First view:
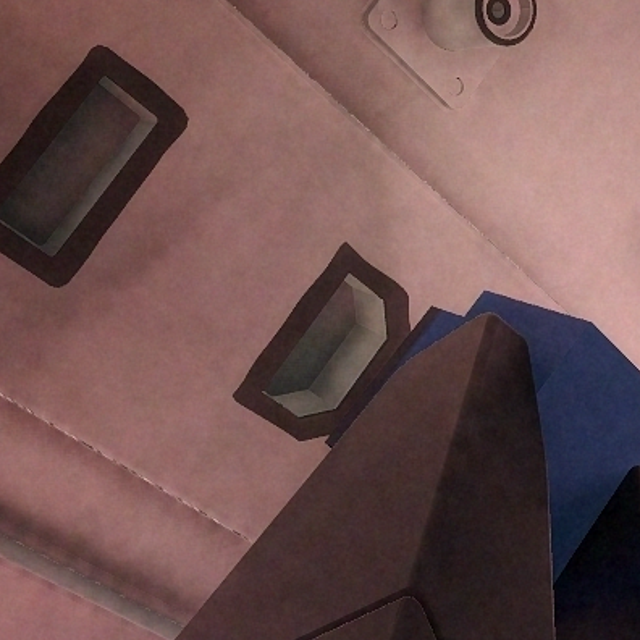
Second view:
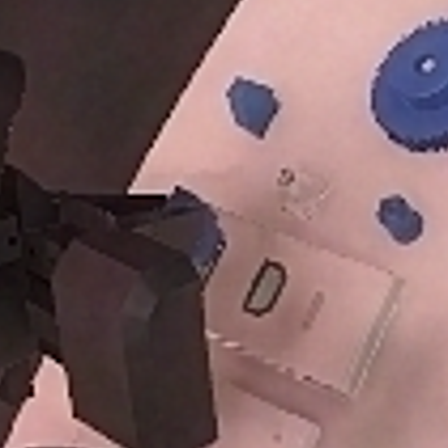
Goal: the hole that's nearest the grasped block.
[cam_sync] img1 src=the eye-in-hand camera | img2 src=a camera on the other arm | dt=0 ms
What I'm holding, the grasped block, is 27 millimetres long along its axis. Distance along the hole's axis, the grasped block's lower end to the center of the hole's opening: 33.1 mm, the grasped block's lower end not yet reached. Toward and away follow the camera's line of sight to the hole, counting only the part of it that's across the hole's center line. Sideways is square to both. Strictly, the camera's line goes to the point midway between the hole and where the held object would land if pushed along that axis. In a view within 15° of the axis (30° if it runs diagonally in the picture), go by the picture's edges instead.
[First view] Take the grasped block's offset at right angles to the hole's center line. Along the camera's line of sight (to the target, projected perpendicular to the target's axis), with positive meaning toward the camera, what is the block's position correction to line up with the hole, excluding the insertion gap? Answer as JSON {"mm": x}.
{"mm": -6.1}

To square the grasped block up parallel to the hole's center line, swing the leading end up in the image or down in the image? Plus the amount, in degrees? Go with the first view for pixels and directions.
up, 1°

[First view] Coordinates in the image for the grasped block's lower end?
(407, 397)

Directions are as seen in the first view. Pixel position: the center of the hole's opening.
(335, 353)

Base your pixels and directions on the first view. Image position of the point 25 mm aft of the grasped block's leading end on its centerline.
(544, 469)

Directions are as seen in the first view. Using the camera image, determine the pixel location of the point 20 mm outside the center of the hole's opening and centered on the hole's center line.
(400, 391)

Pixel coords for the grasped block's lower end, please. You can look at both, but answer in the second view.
(210, 248)

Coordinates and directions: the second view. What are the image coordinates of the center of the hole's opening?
(266, 289)

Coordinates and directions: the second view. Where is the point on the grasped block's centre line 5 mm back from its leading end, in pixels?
(203, 242)

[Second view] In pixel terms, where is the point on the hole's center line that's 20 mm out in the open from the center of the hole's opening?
(239, 266)

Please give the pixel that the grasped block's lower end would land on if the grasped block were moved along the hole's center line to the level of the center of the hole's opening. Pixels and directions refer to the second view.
(254, 286)

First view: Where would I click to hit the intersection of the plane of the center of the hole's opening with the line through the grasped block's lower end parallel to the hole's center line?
(295, 332)
